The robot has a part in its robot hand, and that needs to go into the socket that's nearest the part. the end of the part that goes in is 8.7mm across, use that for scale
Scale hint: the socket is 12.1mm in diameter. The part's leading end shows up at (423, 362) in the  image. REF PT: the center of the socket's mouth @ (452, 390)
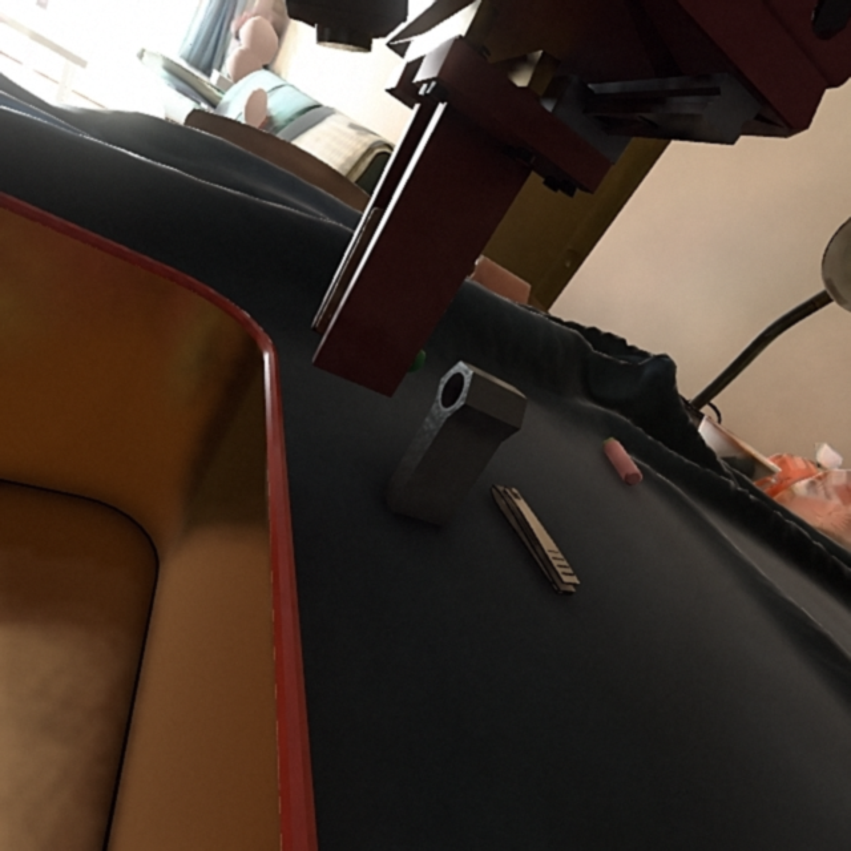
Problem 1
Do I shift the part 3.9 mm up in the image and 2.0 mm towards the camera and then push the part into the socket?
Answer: Not yet. That move goes the wrong way. Swing the part's back end 7 degrees up in the image and 3 degrees towards the camera, pivoting on its leading end. Move the part 3.9 mm down in the image and 2.0 mm towards the camera. Then guide it straight in.

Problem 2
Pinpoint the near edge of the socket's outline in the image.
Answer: (461, 394)

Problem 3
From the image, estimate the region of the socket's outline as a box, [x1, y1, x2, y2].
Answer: [440, 372, 464, 408]

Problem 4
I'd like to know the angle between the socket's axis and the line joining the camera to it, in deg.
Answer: 61 degrees

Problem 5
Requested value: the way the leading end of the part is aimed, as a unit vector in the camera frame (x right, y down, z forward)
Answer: [0.88, 0.24, 0.41]

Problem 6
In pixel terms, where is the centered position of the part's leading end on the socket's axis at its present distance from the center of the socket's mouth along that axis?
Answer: (420, 375)

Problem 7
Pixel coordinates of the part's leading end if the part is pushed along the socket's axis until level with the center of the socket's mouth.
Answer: (454, 377)

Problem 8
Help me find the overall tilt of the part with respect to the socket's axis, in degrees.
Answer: 7 degrees
